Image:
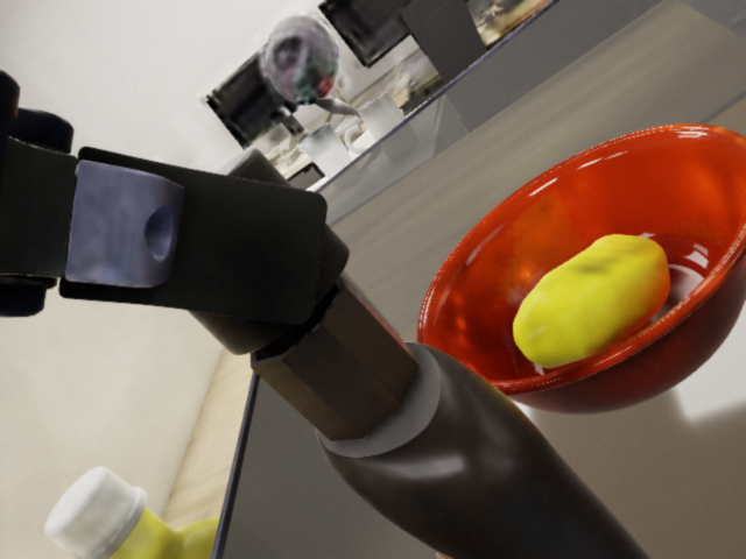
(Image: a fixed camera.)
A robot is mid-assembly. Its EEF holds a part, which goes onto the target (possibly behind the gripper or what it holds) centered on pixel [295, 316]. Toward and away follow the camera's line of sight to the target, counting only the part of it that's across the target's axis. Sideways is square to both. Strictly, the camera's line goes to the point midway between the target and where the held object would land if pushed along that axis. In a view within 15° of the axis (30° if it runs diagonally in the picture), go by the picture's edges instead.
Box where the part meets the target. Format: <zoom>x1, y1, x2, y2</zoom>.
<zoom>180, 190, 370, 380</zoom>
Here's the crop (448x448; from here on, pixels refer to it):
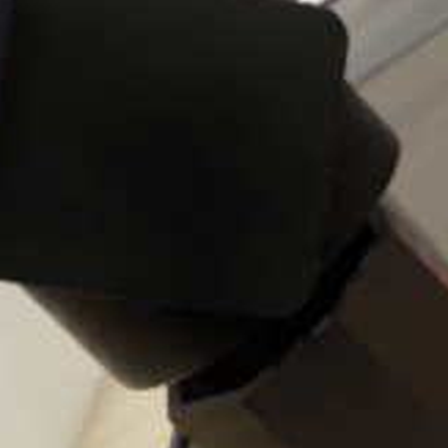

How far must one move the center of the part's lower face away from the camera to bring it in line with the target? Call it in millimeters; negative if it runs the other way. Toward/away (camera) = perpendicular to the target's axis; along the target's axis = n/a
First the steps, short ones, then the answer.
Lower end at (259,257), target at (274,299)
Gap along the axis ≈ 2.6 mm
Pushed straight on, it lands at (280,278)
Its miss has a component of 10.6 px away from the camera
Scale that way ≈ 3.92 px/mm
Offset = 10.6 / 3.92 = 2.7 mm
Answer: -2.7

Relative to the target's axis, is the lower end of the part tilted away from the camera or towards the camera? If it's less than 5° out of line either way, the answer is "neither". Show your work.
If it were straight, the part would be seen about 72° from end-on
It's seen about 74° from end-on
Its top leans 74 - 72 = 2° away from the camera, so its lower end points towards the camera
Answer: neither

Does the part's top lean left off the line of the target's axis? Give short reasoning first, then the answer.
Lower end at (259,257)
10 mm back along its center line: (178,170)
If it were straight, that would be at (176,172)
The difference has a component of 3.4 px right
At about 12.48 px/mm, that's 3.4 / 12.48 = 0.3 mm
Its top leans asin(0.3 / 10) = 2° that way, so its lower end points left
Answer: no
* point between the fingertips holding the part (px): (248,156)
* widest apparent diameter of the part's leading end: 372 px
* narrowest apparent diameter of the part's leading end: 103 px
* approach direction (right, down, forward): [0.62, 0.69, 0.37]
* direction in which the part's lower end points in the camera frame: [0.61, 0.72, 0.34]
